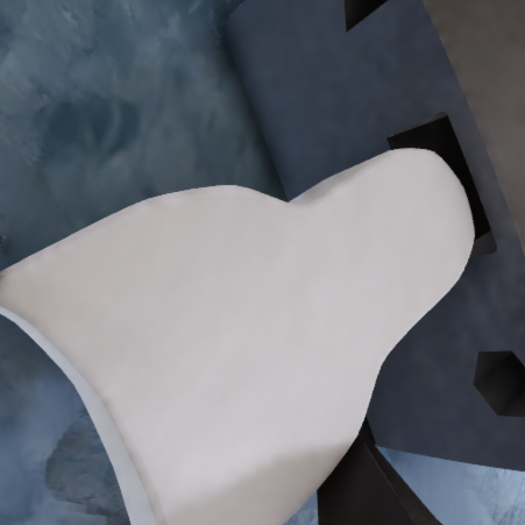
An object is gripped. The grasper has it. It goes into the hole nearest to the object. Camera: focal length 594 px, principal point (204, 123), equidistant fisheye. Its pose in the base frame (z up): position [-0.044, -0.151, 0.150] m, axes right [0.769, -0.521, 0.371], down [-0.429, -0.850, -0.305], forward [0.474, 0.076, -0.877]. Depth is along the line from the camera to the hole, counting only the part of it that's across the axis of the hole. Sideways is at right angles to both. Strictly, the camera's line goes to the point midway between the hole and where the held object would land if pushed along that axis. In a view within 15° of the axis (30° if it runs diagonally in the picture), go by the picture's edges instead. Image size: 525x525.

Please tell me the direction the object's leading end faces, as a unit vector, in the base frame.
[1.00, -0.08, -0.04]
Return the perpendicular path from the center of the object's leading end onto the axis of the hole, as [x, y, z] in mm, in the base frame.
[0.0, 0.2, -0.3]
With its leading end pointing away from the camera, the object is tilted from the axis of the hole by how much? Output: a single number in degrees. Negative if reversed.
1
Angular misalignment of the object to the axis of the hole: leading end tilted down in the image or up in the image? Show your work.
Leading end at (434, 196)
50 mm back along its center line: (257, 324)
If it were straight, that would be at (235, 285)
The difference has a component of 44.4 px down in the image
At about 6.0 px/mm, that's 44.4 / 6.0 = 7.4 mm
Its rear end leans asin(7.4 / 50) = 9° that way, so its leading end points up in the image
Final answer: up
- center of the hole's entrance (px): (440, 192)
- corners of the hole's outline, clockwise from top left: (386, 138), (445, 109), (498, 252), (434, 264)
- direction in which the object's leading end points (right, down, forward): [0.79, -0.35, 0.50]
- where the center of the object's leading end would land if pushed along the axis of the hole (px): (441, 192)
